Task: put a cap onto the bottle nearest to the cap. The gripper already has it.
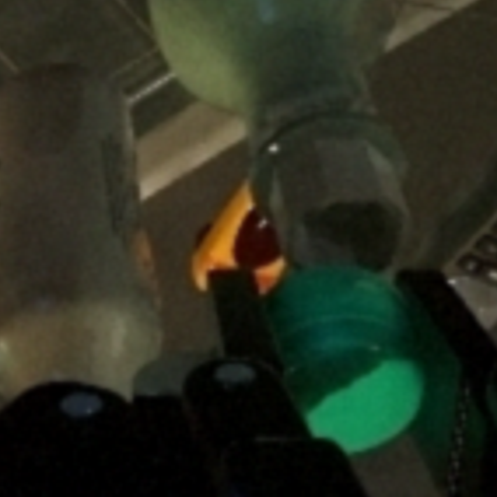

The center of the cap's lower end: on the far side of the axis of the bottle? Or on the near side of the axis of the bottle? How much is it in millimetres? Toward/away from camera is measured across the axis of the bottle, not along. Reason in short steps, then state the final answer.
Leading end at (326, 325), bottle at (347, 240)
Gap along the axis ≈ 7.4 mm
Pushed straight on, it lands at (317, 290)
Its miss has a component of 40.1 px to the far side
Scale that way ≈ 4.26 px/mm
Offset = 40.1 / 4.26 = 9.4 mm
Answer: 9.4 mm to the far side

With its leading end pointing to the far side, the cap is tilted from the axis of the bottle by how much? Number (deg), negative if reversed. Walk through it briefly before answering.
Leading end at (326, 325)
10 mm back along its center line: (335, 372)
If it were straight, that would be at (339, 375)
The difference has a component of 3.3 px to the near side
At about 3.95 px/mm, that's 3.3 / 3.95 = 0.8 mm
Its back end leans asin(0.8 / 10) = 5° that way, so its leading end points to the far side
Answer: 5
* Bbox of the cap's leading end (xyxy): [244, 263, 407, 380]
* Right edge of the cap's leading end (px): (407, 305)
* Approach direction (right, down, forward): [-0.09, -0.79, 0.61]
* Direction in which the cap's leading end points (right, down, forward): [-0.02, -0.75, 0.66]
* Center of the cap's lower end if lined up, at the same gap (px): (358, 275)
